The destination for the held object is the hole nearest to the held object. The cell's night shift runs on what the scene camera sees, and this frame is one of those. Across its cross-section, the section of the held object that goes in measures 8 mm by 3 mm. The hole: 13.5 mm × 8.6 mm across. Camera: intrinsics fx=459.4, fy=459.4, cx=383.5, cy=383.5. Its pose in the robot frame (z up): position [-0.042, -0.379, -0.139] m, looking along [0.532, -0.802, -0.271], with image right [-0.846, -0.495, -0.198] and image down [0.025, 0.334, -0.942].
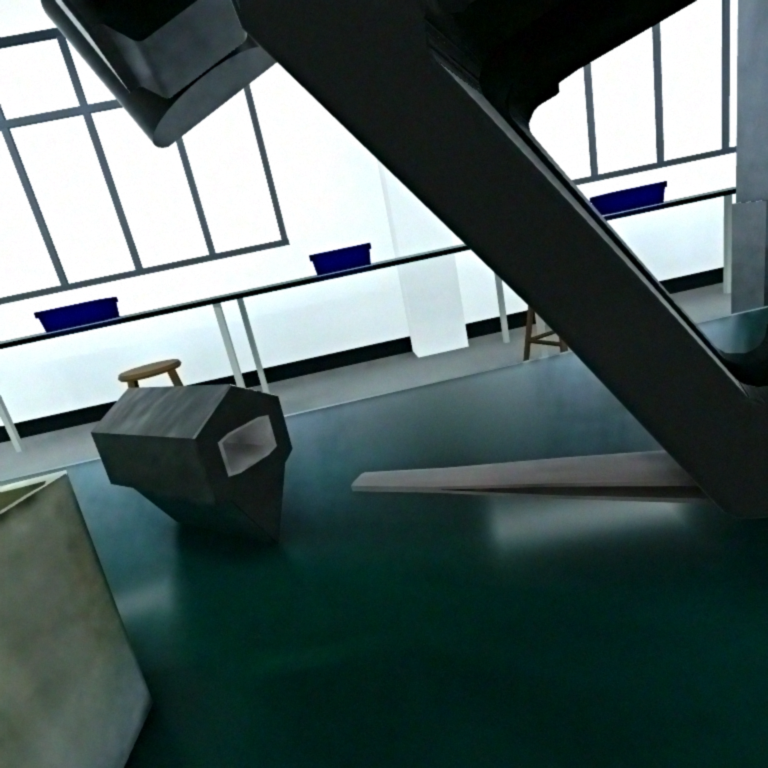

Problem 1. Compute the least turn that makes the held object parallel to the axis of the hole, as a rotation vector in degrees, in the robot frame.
[0, -5, -3]
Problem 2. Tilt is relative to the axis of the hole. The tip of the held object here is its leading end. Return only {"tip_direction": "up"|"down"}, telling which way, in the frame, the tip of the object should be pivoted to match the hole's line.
{"tip_direction": "up"}
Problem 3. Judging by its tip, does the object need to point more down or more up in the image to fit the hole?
up
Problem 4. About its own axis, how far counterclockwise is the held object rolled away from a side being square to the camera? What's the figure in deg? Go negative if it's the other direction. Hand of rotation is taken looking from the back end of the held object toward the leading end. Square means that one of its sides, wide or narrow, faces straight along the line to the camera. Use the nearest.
29
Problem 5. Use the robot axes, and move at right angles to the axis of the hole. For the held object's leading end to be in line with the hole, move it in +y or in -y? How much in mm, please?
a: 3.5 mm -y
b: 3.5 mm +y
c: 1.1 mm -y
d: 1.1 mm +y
a
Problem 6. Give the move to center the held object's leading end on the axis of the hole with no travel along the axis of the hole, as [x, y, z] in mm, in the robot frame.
[0.0, -3.5, 4.5]
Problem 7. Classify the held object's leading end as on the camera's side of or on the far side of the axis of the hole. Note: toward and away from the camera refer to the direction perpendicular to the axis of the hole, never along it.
camera's side
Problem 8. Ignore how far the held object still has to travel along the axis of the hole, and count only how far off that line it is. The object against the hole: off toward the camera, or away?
toward the camera
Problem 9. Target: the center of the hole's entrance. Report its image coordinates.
(249,444)
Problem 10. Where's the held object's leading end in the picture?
(358,481)
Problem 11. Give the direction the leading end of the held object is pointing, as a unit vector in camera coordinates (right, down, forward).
[-0.85, 0.12, 0.51]
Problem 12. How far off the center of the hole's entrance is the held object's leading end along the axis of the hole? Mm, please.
32.1 mm
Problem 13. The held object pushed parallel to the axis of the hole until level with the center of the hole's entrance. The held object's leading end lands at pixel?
(243,469)
